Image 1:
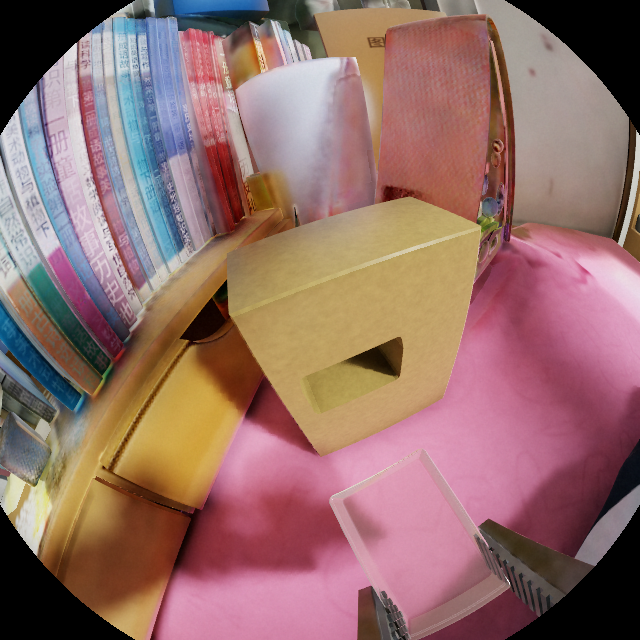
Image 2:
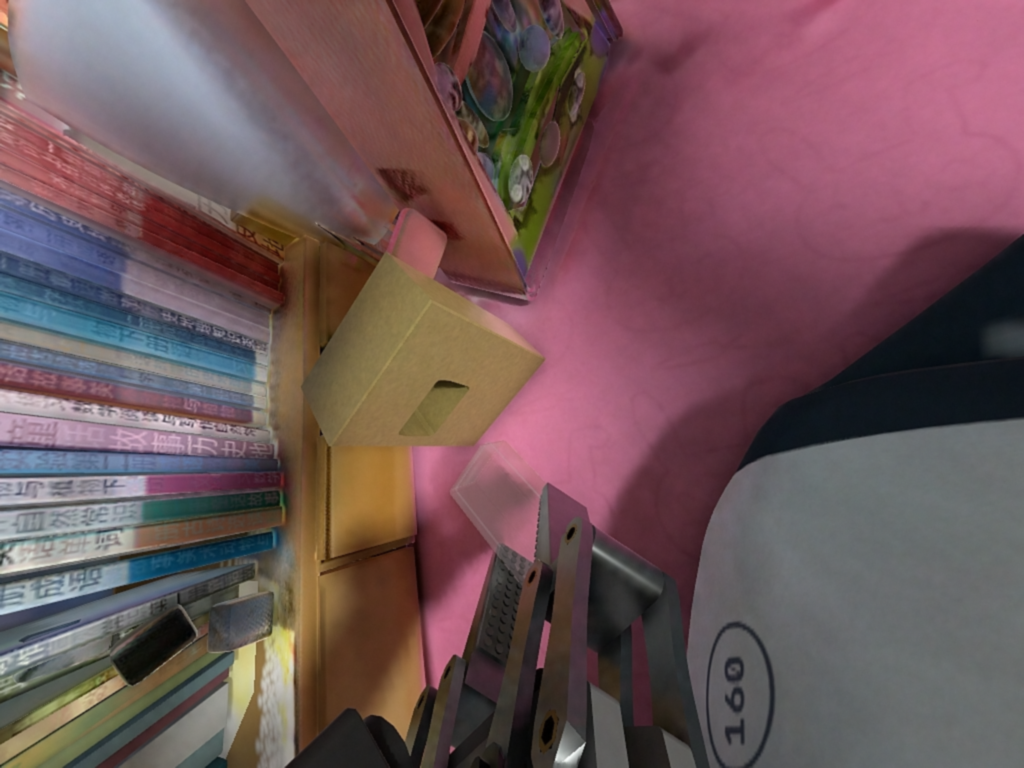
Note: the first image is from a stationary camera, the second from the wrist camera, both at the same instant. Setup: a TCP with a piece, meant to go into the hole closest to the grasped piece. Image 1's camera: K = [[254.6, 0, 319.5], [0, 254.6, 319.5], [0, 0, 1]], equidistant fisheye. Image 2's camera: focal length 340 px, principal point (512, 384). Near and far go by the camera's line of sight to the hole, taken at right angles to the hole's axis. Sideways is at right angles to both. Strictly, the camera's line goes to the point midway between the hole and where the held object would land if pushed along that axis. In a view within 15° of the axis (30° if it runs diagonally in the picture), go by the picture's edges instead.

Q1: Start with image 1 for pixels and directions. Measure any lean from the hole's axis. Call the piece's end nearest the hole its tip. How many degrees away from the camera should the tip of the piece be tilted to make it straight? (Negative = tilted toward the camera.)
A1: 4°

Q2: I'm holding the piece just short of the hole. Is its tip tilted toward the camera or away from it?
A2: Toward the camera.

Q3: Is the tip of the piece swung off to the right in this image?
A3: No.

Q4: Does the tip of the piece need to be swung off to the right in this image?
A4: Yes.

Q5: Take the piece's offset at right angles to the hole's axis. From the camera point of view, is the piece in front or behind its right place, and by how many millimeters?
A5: Behind, 14 mm

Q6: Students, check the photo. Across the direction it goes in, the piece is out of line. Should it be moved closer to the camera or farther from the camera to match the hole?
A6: Closer

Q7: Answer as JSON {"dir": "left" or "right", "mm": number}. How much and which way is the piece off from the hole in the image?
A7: {"dir": "left", "mm": 10}

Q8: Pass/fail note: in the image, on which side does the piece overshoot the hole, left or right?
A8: Left
